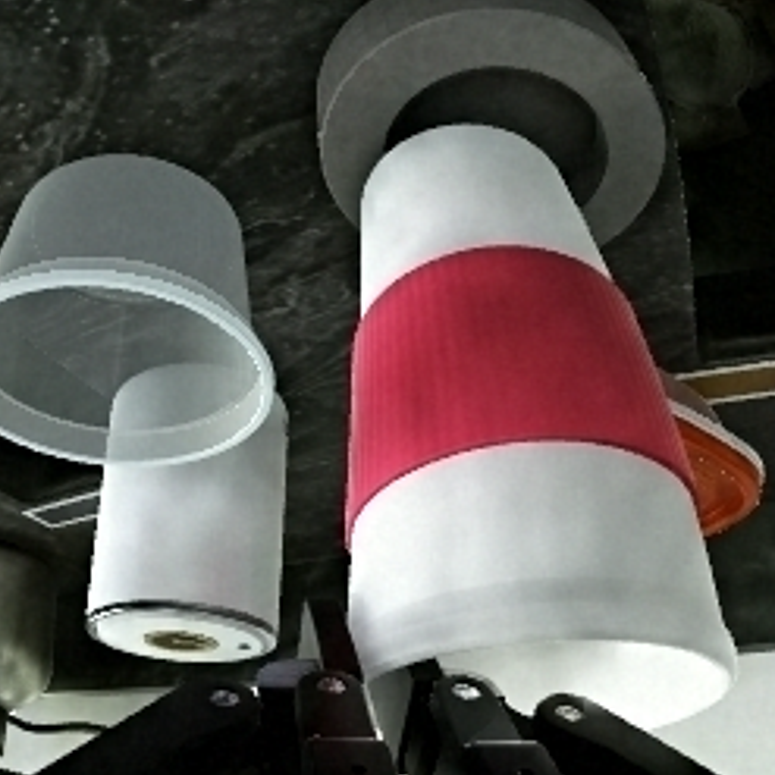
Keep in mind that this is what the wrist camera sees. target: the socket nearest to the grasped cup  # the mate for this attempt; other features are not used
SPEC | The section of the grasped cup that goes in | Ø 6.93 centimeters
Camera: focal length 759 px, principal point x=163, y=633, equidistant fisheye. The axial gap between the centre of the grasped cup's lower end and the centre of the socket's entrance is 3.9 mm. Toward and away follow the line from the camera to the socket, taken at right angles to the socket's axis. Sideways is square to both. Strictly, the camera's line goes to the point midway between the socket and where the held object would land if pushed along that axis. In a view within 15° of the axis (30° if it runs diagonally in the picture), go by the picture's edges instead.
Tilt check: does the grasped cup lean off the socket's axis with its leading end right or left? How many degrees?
left, 2°
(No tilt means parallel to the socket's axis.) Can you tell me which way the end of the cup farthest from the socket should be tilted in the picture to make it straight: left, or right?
Left
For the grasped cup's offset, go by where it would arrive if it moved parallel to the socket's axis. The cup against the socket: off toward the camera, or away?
away
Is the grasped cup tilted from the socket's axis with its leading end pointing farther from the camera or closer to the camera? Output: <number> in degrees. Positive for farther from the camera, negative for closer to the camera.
+4
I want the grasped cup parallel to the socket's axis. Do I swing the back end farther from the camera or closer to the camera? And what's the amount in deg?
farther, 4°
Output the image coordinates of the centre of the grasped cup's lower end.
x=465, y=208
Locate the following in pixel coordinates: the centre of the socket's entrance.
x=497, y=160
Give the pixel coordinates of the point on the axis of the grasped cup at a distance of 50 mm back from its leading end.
x=490, y=317
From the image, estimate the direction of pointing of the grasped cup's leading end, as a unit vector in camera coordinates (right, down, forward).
[0.10, -0.94, 0.33]
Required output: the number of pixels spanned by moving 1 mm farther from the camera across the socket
2.4
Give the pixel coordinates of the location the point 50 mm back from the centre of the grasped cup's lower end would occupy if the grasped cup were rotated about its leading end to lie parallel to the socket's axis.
x=487, y=324
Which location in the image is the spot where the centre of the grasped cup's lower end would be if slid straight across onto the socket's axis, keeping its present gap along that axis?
x=499, y=168
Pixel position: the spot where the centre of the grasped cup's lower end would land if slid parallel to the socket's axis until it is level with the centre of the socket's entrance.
x=463, y=200
